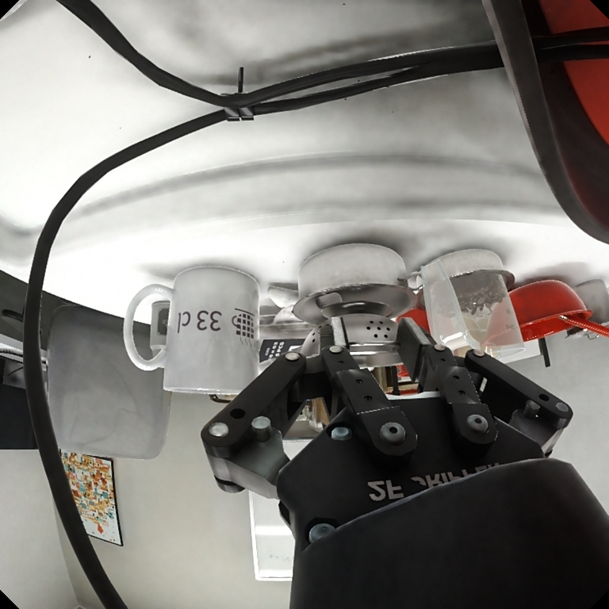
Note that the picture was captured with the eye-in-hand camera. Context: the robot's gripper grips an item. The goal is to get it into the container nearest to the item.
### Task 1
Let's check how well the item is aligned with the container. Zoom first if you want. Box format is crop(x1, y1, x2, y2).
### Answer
crop(260, 180, 470, 390)
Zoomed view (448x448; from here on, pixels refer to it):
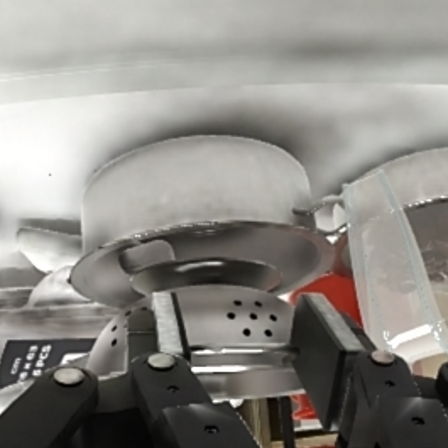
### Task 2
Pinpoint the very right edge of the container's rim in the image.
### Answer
(321, 263)
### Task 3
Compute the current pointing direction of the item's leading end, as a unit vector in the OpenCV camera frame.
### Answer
[0.02, -0.96, 0.30]
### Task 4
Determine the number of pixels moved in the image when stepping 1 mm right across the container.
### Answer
2.7
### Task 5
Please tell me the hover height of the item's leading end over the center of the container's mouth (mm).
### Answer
2.0 mm
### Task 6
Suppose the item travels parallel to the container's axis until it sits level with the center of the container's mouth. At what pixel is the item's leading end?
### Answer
(205, 274)
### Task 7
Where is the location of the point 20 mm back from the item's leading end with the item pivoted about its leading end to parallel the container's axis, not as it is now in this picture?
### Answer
(211, 332)
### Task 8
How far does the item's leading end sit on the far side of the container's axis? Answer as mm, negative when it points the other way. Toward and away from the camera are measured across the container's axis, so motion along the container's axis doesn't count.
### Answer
-1.3
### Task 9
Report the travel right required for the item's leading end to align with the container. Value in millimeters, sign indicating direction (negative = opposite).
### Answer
-0.9
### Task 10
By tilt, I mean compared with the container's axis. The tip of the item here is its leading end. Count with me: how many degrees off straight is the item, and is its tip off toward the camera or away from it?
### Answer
2 degrees, toward the camera.
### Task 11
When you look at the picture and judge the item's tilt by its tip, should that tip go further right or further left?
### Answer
The tip should go further left.
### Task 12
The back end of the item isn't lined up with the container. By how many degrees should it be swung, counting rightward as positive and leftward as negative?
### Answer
+4°
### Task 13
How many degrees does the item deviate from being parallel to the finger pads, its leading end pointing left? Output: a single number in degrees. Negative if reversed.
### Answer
0
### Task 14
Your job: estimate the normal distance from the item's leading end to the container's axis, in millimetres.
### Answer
1.6 mm
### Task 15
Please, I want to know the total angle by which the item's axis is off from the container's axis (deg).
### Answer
4°
